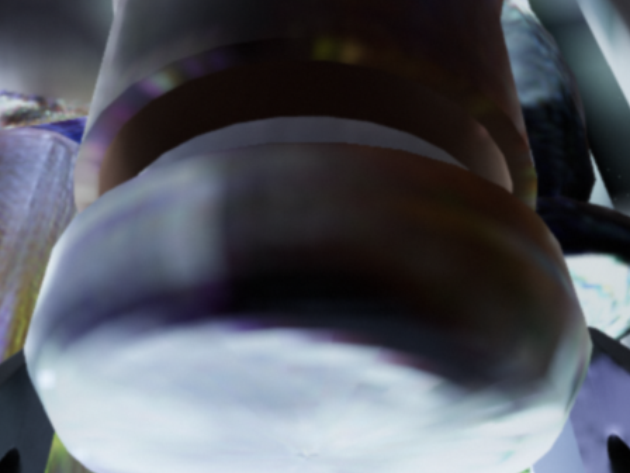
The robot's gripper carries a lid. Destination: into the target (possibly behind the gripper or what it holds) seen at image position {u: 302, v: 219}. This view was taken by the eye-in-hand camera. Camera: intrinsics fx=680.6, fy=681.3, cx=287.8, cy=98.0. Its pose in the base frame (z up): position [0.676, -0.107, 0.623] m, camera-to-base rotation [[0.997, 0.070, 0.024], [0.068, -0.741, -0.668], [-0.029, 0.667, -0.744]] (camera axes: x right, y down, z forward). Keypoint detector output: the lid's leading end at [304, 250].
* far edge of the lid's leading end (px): [302, 342]
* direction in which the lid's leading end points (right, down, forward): [0.00, -0.68, 0.73]
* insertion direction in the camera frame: [0.03, -0.67, 0.74]
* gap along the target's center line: 0.0040 m
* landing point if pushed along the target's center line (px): [304, 231]
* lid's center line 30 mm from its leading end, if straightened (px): [301, 425]
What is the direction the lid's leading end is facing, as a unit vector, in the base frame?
[-0.03, 0.02, -1.00]
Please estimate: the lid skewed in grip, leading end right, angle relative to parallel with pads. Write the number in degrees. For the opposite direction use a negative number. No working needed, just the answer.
-0.1
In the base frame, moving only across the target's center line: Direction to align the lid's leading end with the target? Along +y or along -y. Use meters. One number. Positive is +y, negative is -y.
0.0036
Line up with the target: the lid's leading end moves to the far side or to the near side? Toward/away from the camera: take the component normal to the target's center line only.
near side
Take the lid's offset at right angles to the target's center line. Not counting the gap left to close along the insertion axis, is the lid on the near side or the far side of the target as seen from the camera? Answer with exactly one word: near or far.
far
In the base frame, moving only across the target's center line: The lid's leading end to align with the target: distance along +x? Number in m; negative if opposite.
-0.0006
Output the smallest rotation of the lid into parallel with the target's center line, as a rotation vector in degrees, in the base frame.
[-1, -1, 0]
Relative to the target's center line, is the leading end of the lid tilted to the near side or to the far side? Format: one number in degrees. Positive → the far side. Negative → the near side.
-1.0
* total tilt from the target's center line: 1.7°
